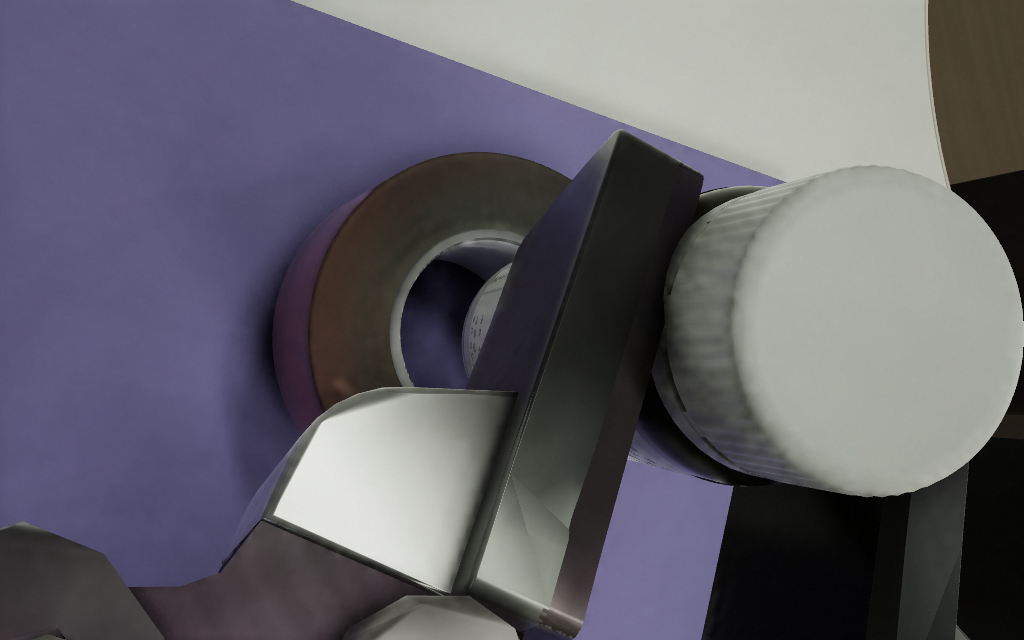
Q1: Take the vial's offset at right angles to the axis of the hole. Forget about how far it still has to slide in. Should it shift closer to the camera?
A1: Yes
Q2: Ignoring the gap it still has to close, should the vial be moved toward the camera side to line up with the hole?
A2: Yes
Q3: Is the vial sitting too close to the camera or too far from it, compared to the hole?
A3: Too far
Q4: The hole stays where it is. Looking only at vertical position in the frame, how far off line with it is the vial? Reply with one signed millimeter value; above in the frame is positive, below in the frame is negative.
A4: -2 mm
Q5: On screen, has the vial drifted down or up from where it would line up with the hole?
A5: Down
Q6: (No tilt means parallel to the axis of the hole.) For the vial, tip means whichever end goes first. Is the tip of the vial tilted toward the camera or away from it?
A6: away
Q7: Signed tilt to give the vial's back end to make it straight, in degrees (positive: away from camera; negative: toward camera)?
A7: +10°
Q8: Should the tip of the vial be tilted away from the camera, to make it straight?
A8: No
